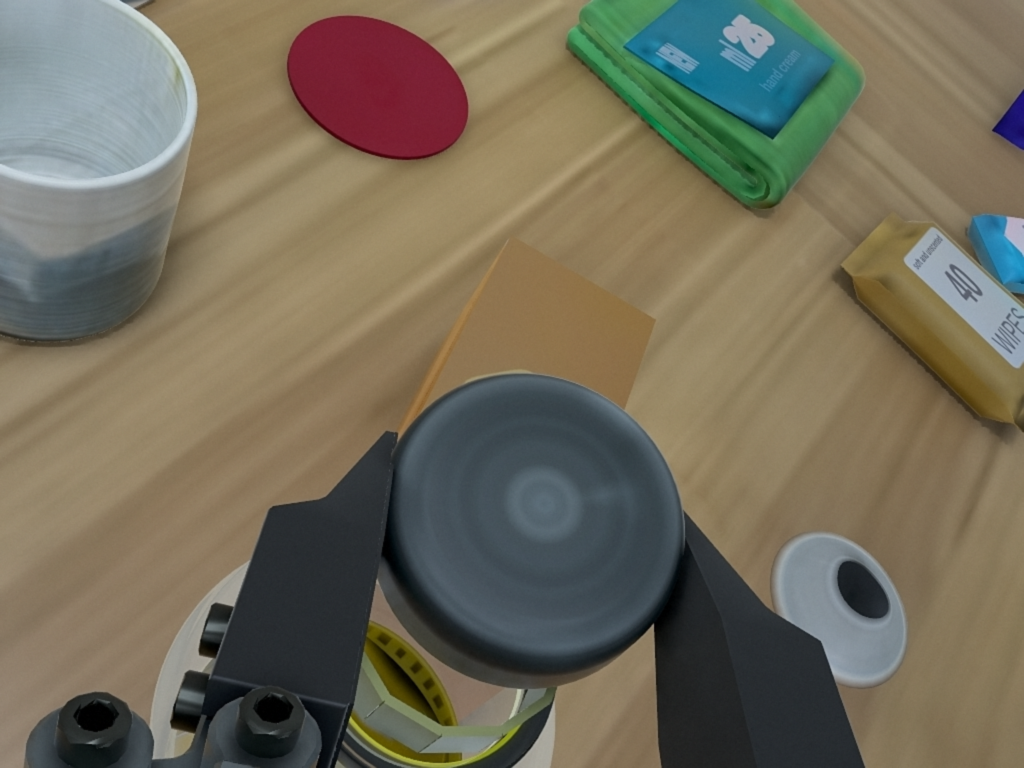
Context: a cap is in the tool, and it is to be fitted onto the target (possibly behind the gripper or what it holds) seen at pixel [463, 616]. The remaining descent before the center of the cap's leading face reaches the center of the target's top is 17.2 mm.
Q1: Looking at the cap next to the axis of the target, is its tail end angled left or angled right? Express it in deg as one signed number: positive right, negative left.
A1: -9

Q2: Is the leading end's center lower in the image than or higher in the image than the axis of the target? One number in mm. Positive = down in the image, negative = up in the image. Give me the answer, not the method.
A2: -5.5

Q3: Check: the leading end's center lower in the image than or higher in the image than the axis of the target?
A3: higher

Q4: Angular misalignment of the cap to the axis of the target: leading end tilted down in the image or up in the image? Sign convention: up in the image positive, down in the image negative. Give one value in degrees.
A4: +5

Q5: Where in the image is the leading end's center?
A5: (519, 537)

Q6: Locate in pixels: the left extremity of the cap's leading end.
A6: (369, 520)

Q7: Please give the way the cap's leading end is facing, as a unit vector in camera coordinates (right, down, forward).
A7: [-0.23, 0.44, 0.87]

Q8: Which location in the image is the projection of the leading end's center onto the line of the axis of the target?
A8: (508, 573)

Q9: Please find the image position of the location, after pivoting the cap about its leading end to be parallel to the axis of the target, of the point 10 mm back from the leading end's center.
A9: (549, 507)

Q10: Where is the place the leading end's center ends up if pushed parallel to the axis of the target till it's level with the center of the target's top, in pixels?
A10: (474, 582)

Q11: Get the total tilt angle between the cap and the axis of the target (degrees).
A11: 11°
